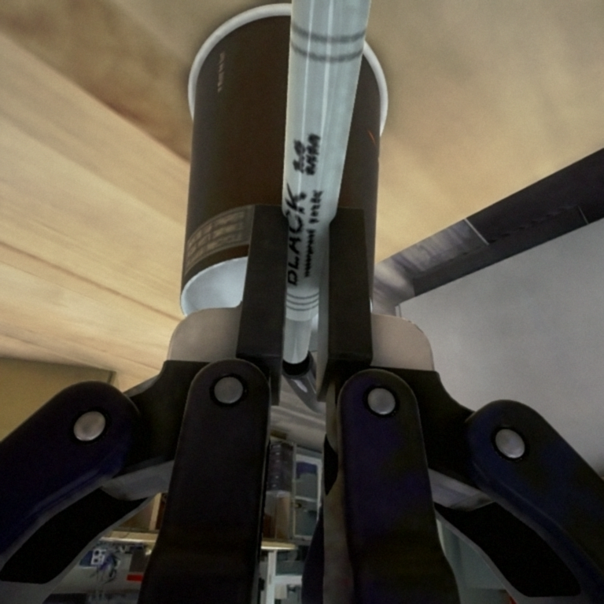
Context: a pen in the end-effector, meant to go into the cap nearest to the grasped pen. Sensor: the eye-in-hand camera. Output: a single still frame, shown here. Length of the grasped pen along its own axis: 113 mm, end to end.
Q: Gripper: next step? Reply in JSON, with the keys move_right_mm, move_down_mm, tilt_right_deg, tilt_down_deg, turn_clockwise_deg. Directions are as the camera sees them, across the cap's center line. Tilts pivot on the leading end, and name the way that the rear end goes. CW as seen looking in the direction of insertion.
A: {"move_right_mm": -2.6, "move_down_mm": -1.7, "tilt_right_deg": -19, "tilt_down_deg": 3, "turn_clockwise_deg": 0}
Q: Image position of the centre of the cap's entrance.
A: (295, 361)
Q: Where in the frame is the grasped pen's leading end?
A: (293, 351)
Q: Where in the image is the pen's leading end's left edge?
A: (280, 350)
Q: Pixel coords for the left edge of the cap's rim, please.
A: (281, 363)
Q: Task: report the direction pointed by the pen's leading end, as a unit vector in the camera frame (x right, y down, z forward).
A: [-0.07, 0.59, 0.80]
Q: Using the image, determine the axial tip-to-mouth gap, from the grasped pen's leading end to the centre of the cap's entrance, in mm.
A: 11.2 mm
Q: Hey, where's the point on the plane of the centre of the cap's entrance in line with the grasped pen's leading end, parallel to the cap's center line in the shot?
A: (302, 365)
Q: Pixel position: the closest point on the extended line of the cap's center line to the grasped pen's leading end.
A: (286, 347)
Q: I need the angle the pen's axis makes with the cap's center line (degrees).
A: 19°
